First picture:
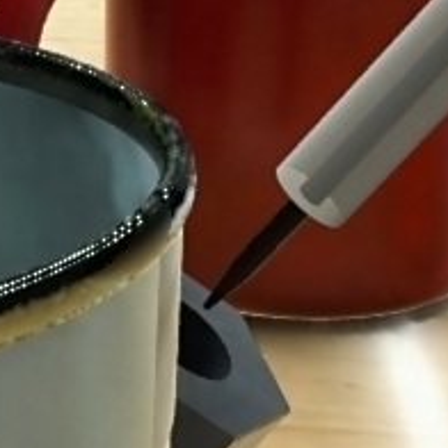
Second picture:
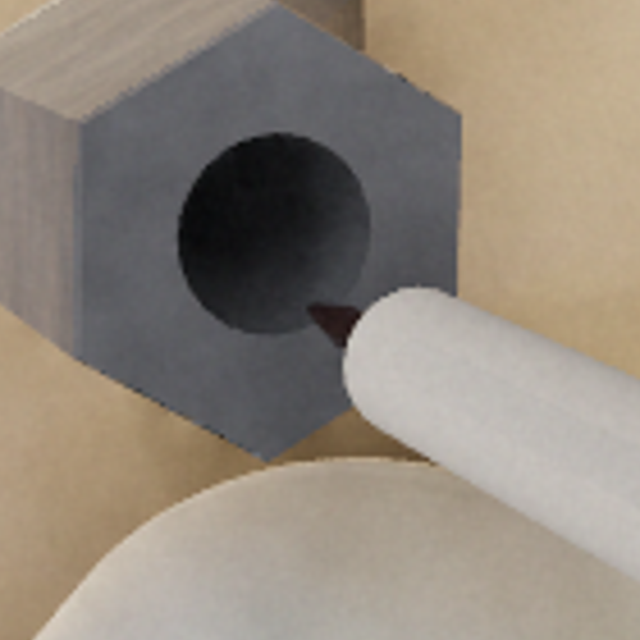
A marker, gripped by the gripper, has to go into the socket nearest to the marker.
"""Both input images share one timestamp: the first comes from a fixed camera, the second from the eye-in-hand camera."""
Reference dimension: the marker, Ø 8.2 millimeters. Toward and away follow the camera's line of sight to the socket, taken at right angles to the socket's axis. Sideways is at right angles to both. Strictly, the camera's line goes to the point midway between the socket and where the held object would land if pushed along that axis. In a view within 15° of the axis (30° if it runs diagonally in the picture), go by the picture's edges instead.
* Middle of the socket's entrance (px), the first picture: (183, 334)
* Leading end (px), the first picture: (205, 307)
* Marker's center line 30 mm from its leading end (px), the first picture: (406, 92)
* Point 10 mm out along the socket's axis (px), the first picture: (245, 268)
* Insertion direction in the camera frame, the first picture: [-0.63, 0.67, 0.39]
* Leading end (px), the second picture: (313, 309)
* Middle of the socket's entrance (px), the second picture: (275, 234)
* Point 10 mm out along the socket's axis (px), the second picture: (332, 261)
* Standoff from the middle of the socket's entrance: 6 mm
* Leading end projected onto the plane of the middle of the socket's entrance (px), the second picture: (282, 293)
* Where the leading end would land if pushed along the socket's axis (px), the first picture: (171, 344)
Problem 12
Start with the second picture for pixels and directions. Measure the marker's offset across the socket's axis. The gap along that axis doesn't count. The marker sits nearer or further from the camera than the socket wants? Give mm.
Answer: Further, 2 mm.
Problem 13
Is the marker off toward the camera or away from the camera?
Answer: away from the camera
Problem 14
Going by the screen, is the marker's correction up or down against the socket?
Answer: The correction is up on the screen.
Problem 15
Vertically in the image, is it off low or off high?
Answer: Low
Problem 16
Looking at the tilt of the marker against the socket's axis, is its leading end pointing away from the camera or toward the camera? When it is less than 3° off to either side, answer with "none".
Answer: none
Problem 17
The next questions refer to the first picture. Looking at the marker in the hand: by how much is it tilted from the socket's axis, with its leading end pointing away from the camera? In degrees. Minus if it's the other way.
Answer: 0
